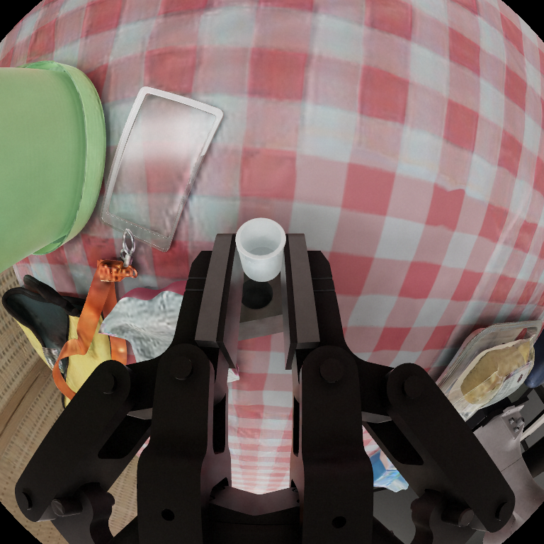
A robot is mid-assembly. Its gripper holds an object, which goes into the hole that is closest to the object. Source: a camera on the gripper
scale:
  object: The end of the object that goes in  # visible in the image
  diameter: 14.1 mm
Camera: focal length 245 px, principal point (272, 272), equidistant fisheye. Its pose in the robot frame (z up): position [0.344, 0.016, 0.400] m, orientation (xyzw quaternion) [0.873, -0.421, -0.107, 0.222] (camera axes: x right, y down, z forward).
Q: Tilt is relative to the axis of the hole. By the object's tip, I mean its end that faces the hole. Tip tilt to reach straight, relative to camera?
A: 5.2° toward the camera.
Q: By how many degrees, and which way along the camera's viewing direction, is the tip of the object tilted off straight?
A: 5.2° away from the camera
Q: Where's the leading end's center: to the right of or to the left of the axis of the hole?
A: right
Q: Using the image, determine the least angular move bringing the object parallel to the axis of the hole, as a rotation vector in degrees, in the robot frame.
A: [-3, 4, 1]
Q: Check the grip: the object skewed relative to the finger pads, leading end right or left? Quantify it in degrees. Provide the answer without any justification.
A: left, 0.4 degrees
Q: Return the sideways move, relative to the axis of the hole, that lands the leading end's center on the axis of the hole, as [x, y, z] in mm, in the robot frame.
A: [-1.6, 3.7, -1.7]
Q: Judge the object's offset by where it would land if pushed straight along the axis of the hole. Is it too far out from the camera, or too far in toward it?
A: Too far in toward the camera, 2.4 mm.
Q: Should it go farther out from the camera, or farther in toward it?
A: Farther out from the camera, 2.4 mm.
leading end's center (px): (262, 264)
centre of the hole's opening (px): (255, 293)
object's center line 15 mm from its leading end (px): (260, 241)
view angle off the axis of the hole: 25.8 degrees
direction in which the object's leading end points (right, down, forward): [-0.01, 0.43, 0.90]
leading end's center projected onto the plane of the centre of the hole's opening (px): (264, 297)
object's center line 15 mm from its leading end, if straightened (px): (260, 238)
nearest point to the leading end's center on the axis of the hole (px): (251, 260)
